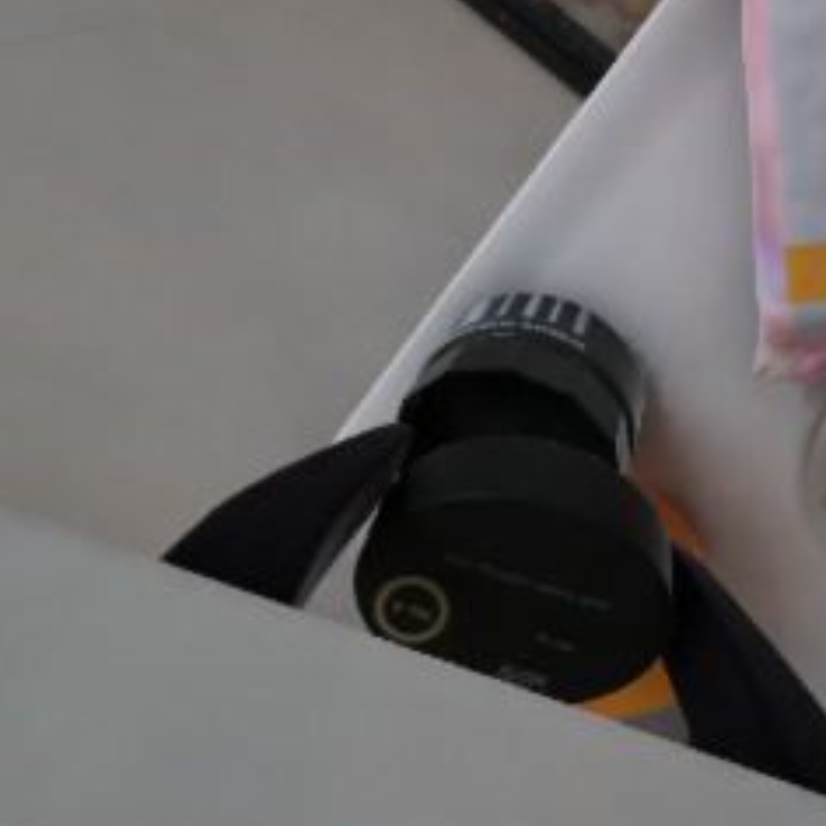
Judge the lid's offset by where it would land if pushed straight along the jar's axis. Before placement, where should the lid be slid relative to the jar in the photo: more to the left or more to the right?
It should be slid more to the left.
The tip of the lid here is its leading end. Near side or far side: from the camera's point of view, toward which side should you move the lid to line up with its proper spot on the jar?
Near side
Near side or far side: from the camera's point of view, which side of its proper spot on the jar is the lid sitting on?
Far side
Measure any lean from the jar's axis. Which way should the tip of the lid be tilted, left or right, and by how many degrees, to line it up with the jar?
Right, 7 degrees
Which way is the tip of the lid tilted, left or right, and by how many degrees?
Left, 7 degrees
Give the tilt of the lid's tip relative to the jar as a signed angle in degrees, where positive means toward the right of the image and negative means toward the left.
-7°
